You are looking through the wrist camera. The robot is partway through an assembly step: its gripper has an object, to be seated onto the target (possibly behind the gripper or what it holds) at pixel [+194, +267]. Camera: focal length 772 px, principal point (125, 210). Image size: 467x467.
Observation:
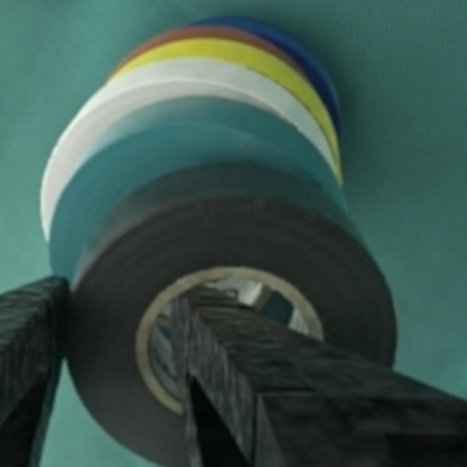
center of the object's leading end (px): (223, 302)
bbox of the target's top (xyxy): [48, 122, 352, 389]
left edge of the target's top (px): (45, 237)
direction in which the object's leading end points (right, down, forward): [0.05, -0.39, 0.92]
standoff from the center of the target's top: 7 mm
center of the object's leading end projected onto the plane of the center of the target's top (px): (225, 285)

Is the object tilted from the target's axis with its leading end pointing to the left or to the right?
left

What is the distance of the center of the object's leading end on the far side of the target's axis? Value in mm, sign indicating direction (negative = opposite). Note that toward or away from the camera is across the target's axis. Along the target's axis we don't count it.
3

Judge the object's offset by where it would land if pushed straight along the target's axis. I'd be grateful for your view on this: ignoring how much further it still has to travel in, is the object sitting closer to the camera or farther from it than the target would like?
farther

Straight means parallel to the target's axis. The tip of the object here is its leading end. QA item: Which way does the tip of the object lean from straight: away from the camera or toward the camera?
The tip leans 5° away from the camera.

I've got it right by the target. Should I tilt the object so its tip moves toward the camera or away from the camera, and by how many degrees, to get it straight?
Tip toward the camera, 5°
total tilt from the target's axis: 9 deg
